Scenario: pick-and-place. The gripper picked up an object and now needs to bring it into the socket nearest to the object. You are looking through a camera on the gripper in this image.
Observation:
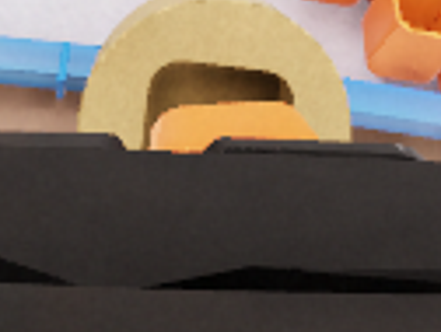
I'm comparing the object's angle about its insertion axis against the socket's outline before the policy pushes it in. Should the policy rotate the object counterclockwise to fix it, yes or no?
No.
